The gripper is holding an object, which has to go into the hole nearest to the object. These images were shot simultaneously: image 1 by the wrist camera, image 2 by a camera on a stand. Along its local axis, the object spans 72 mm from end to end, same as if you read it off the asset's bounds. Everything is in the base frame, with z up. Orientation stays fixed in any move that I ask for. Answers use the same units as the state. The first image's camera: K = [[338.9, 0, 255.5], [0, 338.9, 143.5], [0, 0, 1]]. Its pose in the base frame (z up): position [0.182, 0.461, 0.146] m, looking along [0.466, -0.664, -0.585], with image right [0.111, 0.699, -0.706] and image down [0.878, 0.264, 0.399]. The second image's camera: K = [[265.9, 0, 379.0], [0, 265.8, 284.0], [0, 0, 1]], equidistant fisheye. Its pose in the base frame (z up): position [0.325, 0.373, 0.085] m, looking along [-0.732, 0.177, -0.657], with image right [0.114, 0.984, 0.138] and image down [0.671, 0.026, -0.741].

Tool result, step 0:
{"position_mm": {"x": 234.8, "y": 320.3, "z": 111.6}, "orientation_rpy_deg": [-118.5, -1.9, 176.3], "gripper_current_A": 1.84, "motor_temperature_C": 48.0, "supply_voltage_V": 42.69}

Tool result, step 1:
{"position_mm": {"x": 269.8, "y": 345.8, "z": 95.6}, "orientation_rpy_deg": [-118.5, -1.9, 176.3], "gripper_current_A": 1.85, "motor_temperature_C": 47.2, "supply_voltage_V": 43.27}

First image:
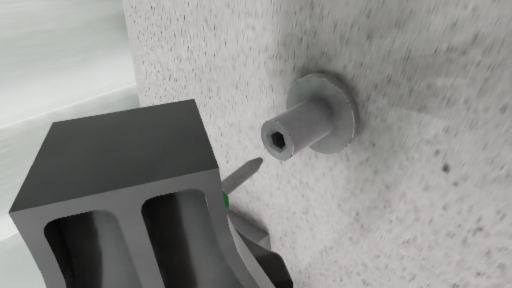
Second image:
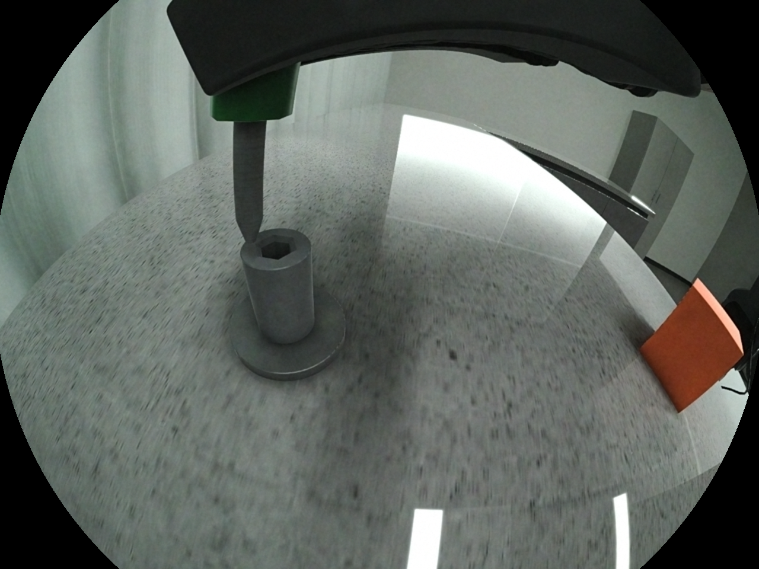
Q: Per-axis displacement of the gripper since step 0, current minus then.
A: {"x": 35.0, "y": 25.5, "z": -16.0}
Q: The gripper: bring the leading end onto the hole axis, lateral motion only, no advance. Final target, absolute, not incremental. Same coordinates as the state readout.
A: {"x": 261.2, "y": 350.1, "z": 95.6}
